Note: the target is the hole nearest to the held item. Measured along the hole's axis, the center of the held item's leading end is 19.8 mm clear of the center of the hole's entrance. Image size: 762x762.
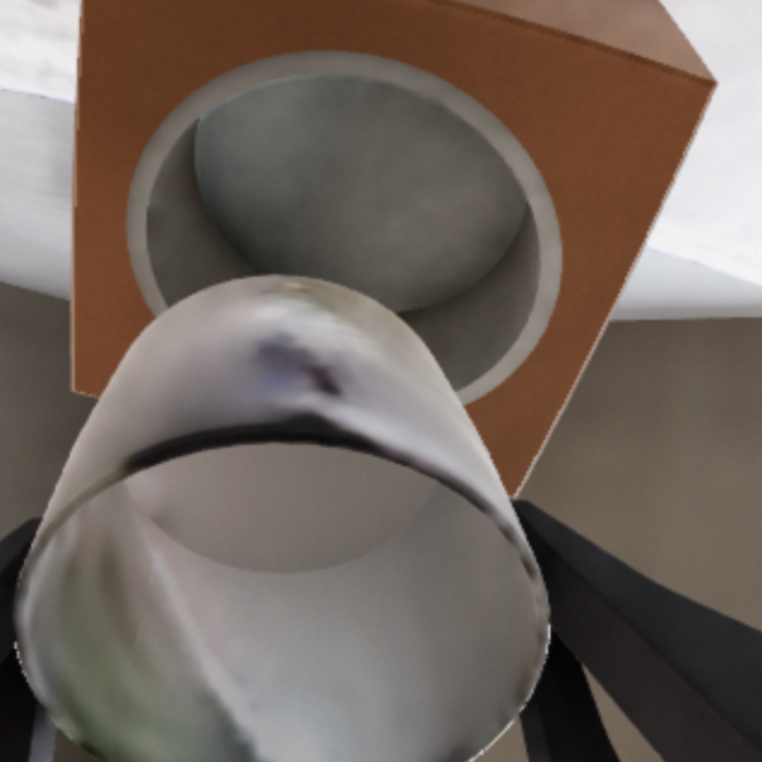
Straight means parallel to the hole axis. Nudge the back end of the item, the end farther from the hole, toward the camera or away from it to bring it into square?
Away from it
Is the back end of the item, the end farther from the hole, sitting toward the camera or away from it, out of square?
Toward the camera
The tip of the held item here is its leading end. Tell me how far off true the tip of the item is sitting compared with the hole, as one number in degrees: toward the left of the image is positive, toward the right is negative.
8.0°
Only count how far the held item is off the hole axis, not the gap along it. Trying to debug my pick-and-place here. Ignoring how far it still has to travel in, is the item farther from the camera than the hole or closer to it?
Farther
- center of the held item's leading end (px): (281, 435)
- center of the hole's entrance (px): (340, 263)
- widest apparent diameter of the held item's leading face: 342 px
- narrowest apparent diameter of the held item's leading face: 295 px
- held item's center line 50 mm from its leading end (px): (284, 653)
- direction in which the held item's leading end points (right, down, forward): [-0.03, -0.45, 0.89]
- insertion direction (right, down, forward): [0.16, -0.65, 0.75]
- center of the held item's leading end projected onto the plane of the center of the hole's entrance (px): (300, 360)
